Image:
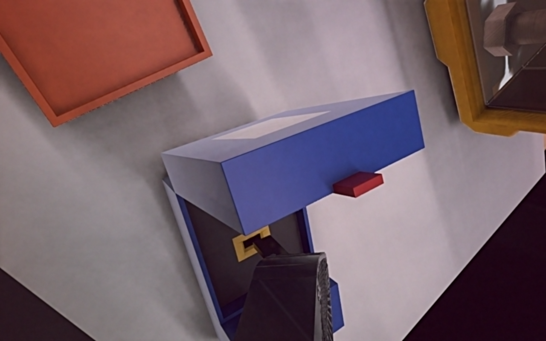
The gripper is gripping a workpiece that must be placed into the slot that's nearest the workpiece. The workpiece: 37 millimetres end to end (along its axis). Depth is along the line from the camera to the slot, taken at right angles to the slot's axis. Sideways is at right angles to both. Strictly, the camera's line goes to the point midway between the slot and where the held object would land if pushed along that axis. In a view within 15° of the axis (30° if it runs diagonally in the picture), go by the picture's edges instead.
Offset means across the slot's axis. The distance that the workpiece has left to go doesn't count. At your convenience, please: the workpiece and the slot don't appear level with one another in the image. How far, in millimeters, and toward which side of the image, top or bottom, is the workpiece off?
Toward the top, 4 mm
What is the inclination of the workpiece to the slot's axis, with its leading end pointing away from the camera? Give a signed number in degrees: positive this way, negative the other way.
2
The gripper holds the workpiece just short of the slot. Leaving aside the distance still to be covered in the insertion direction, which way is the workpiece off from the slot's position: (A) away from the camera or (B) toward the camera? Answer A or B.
B
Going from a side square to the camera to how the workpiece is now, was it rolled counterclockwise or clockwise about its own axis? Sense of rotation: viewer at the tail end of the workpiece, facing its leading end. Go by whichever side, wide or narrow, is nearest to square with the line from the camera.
Clockwise
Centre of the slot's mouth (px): (253, 241)
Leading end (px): (262, 241)
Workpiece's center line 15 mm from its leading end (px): (273, 253)
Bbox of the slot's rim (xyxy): [242, 232, 264, 251]
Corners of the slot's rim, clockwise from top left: (242, 241), (261, 232), (264, 241), (244, 251)
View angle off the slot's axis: 38 degrees
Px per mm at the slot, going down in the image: 1.6
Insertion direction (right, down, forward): [-0.51, -0.23, 0.83]
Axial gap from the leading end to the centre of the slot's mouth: 18 mm
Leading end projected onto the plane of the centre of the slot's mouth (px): (248, 229)
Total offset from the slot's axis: 10 mm
